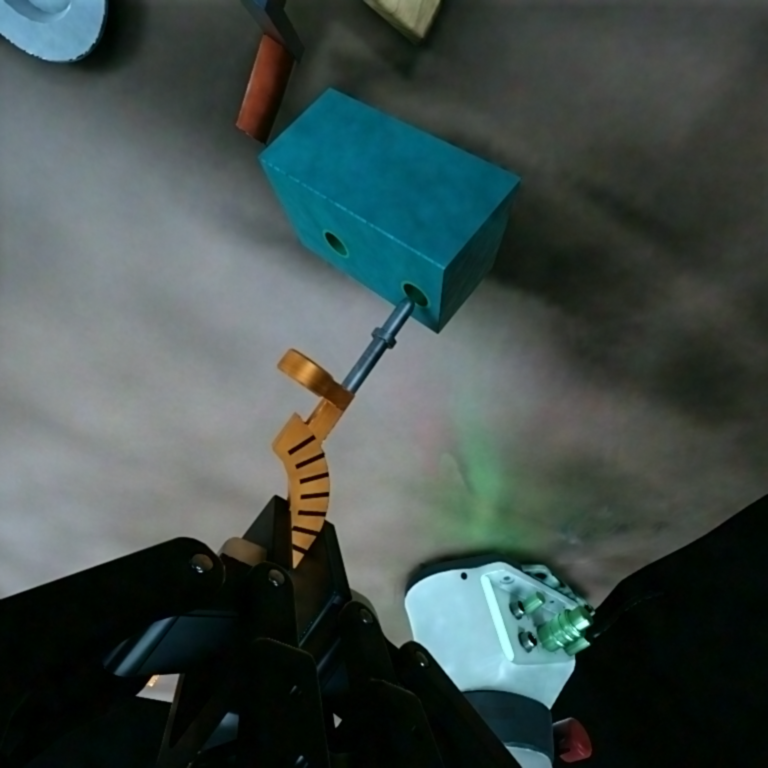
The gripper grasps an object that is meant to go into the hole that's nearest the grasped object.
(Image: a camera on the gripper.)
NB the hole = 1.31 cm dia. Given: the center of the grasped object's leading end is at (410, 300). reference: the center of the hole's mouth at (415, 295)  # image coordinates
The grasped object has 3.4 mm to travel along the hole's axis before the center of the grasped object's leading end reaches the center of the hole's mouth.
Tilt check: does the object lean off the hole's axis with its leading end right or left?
Left
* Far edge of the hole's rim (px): (411, 299)
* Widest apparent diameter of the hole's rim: 31 px
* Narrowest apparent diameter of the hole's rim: 13 px
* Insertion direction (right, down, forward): [0.63, -0.76, 0.15]
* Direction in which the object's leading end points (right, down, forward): [0.56, -0.81, 0.14]
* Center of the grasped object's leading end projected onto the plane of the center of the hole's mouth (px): (415, 295)
